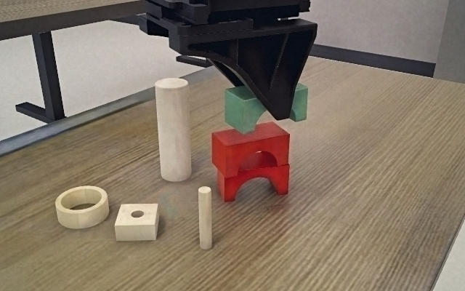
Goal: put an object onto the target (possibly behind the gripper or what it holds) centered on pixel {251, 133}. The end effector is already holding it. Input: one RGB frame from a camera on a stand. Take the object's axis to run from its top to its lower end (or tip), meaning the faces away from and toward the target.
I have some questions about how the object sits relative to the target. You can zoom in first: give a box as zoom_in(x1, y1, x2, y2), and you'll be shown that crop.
zoom_in(170, 50, 350, 230)
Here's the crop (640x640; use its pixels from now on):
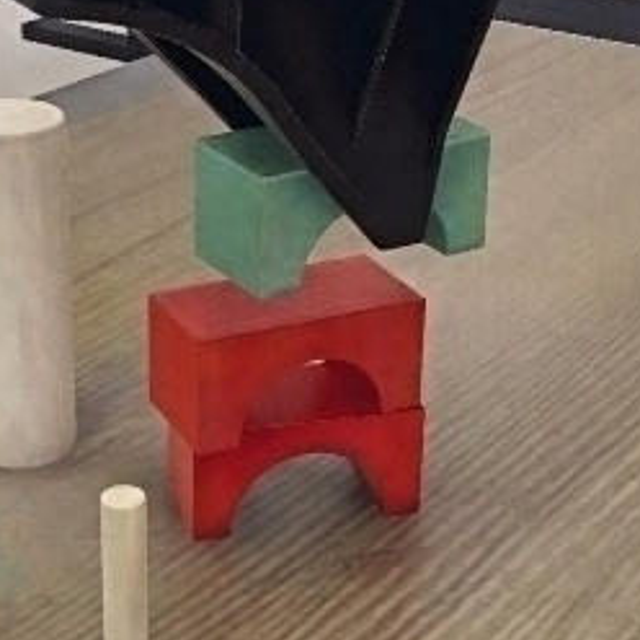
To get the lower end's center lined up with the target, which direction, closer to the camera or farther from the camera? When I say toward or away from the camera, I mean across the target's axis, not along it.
Farther
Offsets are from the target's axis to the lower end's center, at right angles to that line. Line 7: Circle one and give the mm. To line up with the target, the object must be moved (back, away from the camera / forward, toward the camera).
Back, away from the camera, 3.3 mm
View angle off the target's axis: 66°
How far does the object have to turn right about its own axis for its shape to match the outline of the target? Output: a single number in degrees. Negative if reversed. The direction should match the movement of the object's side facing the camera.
-4
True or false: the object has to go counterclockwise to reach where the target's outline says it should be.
False.
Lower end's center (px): x=340, y=252
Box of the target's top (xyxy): [145, 252, 430, 344]
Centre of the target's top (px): x=288, y=295
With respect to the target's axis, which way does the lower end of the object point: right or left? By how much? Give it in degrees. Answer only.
Right, 1°
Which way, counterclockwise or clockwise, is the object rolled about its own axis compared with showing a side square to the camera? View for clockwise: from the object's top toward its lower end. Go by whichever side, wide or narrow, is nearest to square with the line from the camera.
Counterclockwise
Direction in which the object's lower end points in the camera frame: [0.01, 0.90, 0.43]
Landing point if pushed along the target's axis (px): x=338, y=302
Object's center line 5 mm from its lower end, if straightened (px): x=341, y=231
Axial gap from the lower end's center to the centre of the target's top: 12.7 mm
